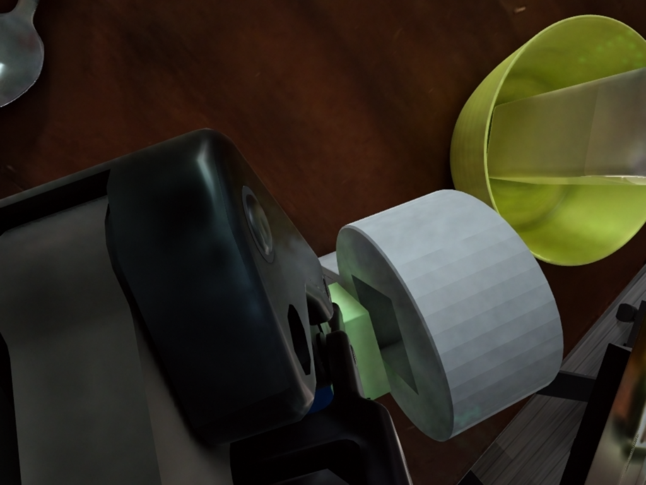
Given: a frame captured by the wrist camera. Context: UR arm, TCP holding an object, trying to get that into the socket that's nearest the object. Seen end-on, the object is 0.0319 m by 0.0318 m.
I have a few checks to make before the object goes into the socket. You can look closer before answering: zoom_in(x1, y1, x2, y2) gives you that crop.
zoom_in(300, 250, 520, 470)
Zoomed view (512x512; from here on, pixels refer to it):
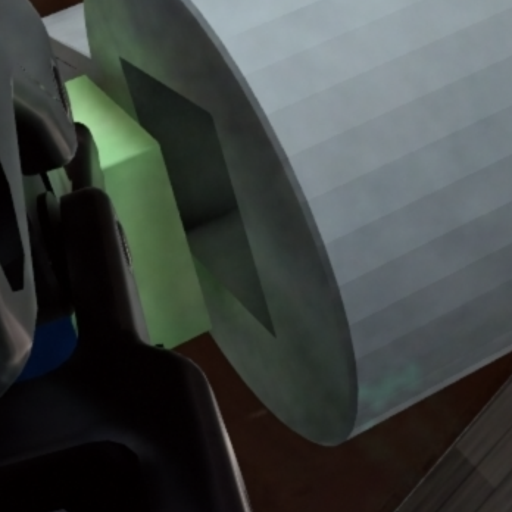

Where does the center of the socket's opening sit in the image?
(190, 184)

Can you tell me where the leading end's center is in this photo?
(144, 192)

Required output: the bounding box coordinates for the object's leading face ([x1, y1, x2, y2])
[84, 73, 213, 330]

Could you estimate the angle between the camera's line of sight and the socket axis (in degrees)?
74.5

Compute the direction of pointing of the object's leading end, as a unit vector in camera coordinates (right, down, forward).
[0.91, -0.35, 0.21]

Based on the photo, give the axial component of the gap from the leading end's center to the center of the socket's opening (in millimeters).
3.1

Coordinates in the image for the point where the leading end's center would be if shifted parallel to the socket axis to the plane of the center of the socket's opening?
(161, 184)

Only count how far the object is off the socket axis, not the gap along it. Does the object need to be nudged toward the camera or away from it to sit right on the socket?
Toward it

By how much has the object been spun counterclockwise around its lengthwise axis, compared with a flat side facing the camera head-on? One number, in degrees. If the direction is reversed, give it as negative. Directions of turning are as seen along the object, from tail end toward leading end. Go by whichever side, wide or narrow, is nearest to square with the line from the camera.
-31.5

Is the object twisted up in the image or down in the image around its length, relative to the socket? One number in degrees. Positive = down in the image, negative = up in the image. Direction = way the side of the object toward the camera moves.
3.6

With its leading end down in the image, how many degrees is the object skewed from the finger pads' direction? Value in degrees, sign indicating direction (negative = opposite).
0.2

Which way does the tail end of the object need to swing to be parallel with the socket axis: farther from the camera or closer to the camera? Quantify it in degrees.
0.4 degrees closer

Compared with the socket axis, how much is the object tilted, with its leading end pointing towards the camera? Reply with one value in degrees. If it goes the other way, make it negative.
0.4

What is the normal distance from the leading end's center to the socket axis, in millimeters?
15.8
